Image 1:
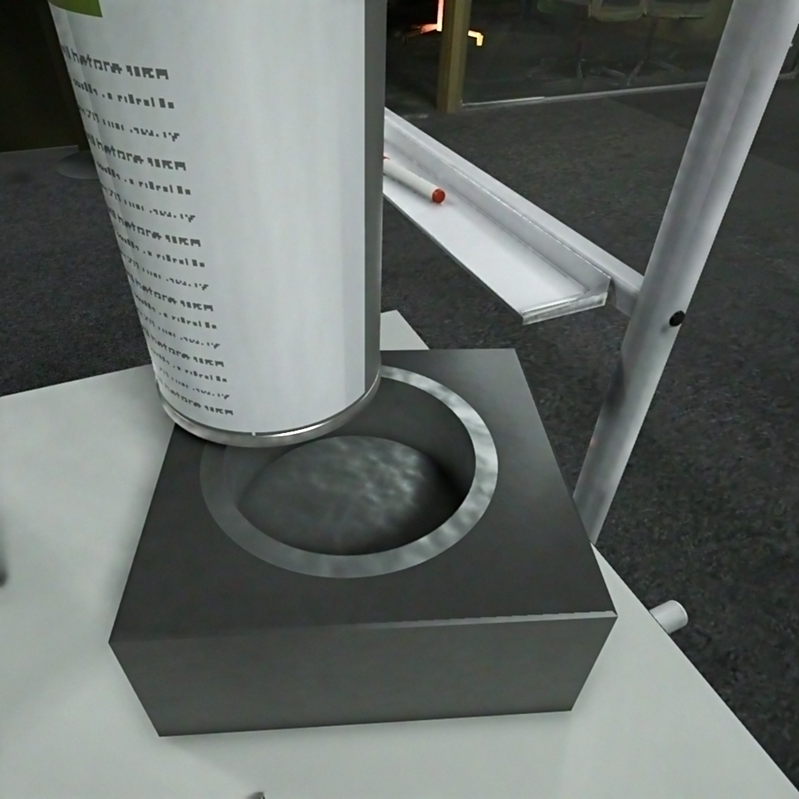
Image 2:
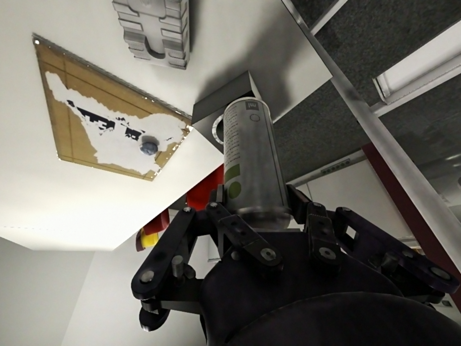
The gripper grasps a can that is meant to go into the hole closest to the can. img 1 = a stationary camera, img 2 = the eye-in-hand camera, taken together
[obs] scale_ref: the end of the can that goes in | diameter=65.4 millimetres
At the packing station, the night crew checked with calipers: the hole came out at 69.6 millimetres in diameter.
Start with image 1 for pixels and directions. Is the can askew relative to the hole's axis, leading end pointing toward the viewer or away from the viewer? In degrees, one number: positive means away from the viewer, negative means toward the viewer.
1
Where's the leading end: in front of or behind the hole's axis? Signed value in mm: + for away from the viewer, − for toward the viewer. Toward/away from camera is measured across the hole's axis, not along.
28.1
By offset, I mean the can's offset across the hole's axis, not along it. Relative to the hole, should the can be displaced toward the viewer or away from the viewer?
Toward the viewer
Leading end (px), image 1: (272, 369)
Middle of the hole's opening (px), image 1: (351, 450)
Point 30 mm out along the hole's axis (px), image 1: (349, 365)
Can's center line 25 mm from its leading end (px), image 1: (263, 297)
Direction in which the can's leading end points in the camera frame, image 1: [-0.04, 0.75, 0.66]
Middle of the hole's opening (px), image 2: (237, 131)
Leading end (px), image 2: (246, 118)
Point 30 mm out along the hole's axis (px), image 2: (238, 145)
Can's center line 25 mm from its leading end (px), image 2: (247, 131)
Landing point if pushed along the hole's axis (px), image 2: (245, 114)
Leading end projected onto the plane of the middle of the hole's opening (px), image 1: (275, 393)
